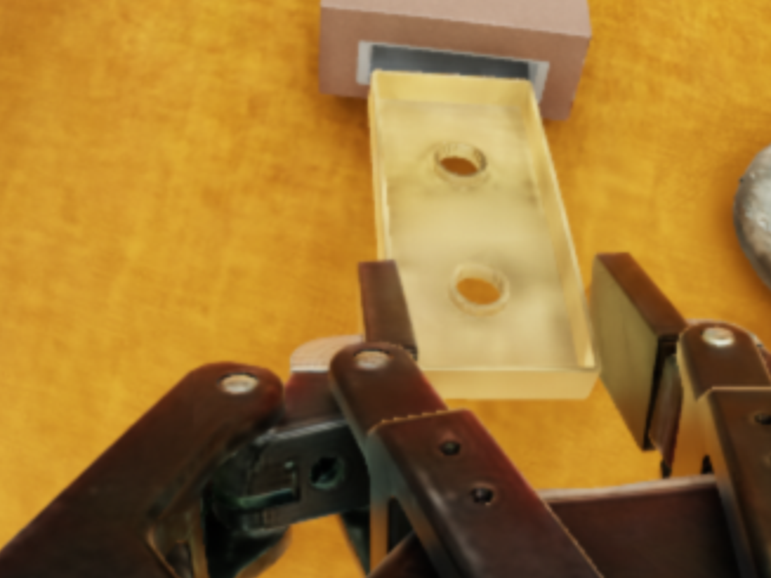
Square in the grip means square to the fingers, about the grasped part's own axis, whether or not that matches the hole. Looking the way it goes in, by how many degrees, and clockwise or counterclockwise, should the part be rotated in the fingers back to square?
It should be rotated 4° counterclockwise back to square.
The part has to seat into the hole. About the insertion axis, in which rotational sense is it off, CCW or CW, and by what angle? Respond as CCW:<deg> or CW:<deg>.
CW:3
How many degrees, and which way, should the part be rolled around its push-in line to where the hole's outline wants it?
3° counterclockwise.
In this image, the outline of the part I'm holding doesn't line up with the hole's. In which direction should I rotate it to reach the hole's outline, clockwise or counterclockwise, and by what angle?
Counterclockwise, 3°.
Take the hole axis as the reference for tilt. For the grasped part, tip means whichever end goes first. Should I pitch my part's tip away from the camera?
No.
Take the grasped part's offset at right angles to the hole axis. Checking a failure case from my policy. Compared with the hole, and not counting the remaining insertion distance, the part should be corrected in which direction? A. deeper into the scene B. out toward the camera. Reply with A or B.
A
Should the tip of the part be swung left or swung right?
It should be swung right.
